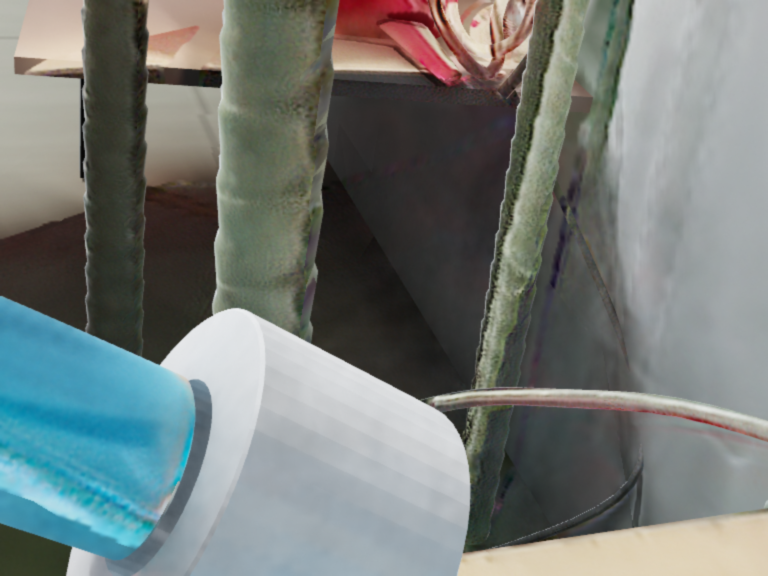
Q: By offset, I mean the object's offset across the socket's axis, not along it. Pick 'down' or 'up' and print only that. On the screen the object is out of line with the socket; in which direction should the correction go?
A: down
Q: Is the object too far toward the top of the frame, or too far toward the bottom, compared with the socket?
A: Too far toward the top
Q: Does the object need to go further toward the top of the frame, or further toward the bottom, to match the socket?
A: Further toward the bottom
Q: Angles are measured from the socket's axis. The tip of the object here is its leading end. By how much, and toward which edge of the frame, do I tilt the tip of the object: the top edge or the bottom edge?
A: 3° toward the bottom edge
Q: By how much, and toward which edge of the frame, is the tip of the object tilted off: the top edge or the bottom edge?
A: 3° toward the top edge
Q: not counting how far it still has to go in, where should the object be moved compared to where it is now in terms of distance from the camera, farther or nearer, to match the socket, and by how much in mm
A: nearer, 1.1 mm
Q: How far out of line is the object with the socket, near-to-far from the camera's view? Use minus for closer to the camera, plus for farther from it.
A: +1.1 mm
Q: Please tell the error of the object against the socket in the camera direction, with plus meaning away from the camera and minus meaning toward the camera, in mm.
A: +1.1 mm
